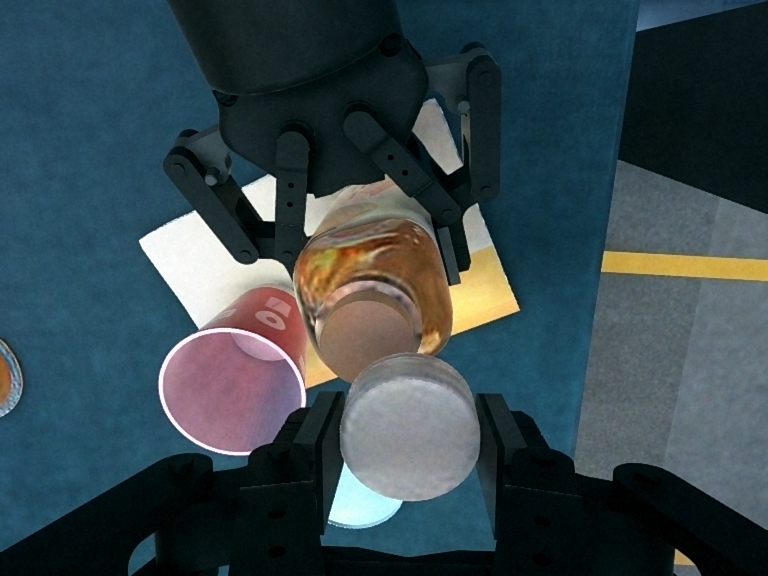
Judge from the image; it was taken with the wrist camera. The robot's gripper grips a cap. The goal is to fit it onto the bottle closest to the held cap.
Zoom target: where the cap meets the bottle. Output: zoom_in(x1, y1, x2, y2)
zoom_in(260, 150, 610, 500)
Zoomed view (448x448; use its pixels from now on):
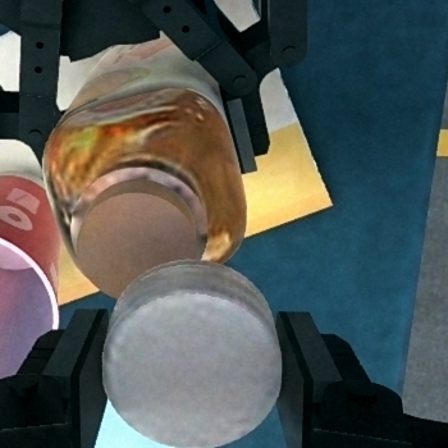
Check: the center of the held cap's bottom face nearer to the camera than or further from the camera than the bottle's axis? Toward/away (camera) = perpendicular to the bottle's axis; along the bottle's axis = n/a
Further
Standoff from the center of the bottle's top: 24 mm
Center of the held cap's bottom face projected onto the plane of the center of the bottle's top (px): (192, 282)
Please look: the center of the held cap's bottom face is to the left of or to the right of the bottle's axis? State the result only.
Right
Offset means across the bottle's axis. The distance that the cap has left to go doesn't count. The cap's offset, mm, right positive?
15 mm
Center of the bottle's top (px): (136, 249)
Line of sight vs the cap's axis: 29.9°
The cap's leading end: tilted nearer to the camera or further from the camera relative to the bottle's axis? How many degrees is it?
4.0° further
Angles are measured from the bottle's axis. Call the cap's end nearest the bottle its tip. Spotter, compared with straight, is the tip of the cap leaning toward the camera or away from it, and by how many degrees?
Away from the camera, 4.0°
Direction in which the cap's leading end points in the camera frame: [0.05, -0.29, 0.96]
